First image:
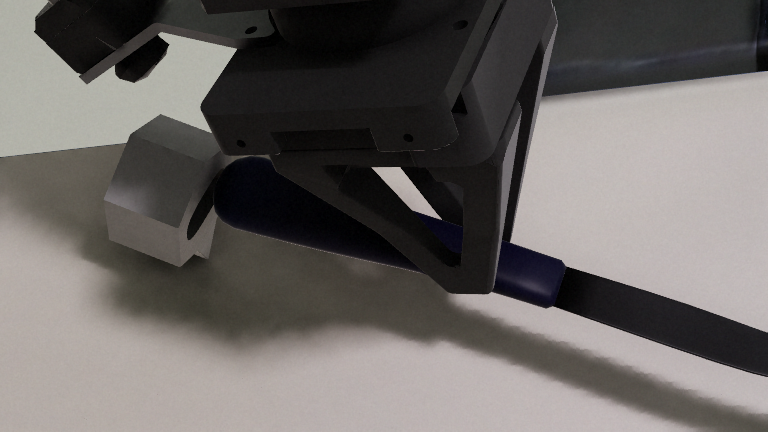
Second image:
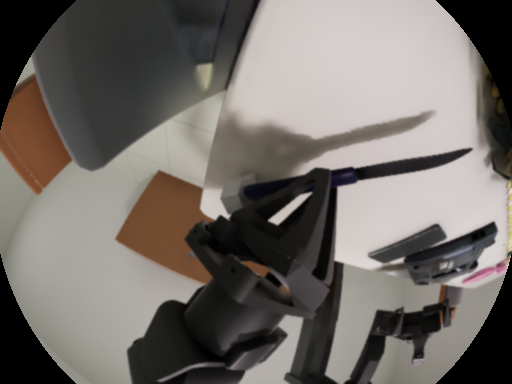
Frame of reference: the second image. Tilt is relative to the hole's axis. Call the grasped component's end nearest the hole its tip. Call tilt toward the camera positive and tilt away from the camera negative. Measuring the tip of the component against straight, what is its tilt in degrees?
-4.0°
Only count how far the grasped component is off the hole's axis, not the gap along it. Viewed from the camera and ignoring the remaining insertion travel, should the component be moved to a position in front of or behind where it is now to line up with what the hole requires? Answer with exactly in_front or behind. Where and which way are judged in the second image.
behind
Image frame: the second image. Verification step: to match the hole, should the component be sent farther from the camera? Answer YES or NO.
YES
